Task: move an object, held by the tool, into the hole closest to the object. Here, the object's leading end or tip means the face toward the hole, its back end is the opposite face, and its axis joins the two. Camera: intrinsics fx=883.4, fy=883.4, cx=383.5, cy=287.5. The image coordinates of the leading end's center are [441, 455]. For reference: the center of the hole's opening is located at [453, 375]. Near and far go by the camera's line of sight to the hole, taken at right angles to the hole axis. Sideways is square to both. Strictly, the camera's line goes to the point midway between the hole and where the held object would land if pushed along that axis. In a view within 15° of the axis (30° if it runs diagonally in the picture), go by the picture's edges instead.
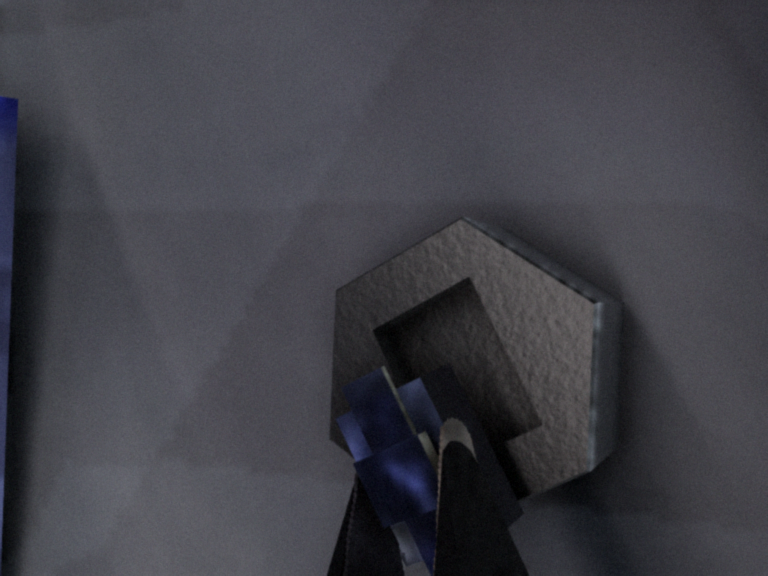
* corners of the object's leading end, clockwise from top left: [366, 403], [449, 362], [524, 513], [434, 543]
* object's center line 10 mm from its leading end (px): [408, 477]
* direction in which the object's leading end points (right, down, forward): [0.56, -0.18, 0.81]
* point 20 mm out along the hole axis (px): [408, 385]
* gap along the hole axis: 0.42 cm
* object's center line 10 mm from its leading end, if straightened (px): [419, 465]
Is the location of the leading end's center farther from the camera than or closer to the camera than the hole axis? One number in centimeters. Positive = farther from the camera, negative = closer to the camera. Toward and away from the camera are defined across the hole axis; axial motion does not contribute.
0.50
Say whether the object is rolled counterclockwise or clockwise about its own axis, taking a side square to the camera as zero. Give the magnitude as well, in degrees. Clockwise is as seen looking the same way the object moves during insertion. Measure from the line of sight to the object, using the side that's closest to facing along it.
clockwise, 9°
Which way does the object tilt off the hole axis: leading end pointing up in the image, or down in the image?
up
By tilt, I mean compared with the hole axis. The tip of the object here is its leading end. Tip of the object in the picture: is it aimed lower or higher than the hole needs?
higher
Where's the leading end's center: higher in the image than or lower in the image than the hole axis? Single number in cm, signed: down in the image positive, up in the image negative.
1.18
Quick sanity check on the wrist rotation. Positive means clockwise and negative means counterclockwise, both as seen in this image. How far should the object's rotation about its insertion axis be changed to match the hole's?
-2°
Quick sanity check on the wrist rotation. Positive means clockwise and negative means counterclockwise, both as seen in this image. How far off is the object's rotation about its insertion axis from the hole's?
2°
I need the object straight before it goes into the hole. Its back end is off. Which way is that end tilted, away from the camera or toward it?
Away from the camera.
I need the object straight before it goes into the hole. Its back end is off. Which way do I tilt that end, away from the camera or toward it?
Toward the camera.
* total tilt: 16°
